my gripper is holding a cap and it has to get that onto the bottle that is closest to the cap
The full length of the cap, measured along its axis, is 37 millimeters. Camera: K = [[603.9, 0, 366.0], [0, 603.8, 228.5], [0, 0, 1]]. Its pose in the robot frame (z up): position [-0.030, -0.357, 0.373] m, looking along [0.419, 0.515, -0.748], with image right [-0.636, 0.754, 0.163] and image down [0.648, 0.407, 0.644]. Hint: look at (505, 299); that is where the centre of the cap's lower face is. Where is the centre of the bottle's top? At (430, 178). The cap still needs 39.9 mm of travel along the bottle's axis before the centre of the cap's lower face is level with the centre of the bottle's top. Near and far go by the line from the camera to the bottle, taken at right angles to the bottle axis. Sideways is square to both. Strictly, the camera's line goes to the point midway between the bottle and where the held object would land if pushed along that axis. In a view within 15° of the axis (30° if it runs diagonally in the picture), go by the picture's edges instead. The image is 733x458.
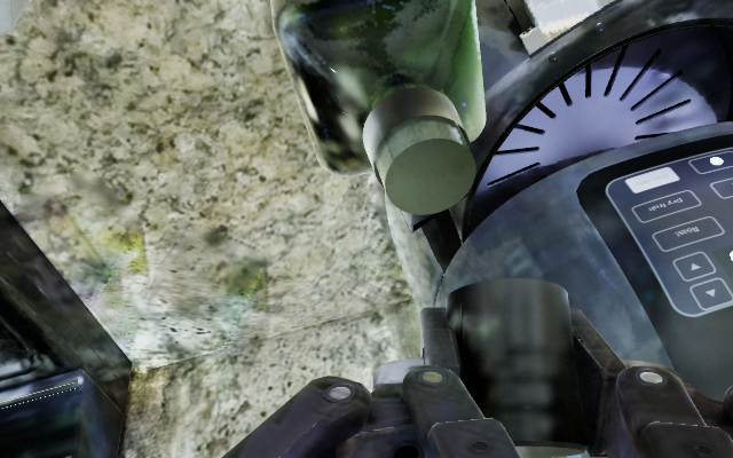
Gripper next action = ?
Tilt the cap's rear end 18° right and 19° to the near side, pivoting on its leading end. Shift the cap 5 mm left and 14 mm to the near side. Then guide it straight on.
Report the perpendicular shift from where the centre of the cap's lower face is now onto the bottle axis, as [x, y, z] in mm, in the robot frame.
[-1.7, -15.3, 0.0]
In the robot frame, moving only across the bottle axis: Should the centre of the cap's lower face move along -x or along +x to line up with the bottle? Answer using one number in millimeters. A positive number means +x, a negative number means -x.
-2
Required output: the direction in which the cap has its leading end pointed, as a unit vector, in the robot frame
[-0.41, -0.13, -0.90]
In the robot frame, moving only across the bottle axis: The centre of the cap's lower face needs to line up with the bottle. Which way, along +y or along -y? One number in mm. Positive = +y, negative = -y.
-15
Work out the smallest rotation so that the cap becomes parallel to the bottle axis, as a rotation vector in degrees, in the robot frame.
[8, -25, 0]
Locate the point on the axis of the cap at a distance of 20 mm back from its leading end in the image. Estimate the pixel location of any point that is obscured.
(512, 377)
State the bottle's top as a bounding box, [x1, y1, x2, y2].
[384, 138, 476, 215]
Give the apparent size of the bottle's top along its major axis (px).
95
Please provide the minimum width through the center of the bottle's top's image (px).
73
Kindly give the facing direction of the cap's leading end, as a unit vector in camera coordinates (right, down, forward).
[0.02, -0.90, 0.43]
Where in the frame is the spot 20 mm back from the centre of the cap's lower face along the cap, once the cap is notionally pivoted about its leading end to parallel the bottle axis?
(533, 362)
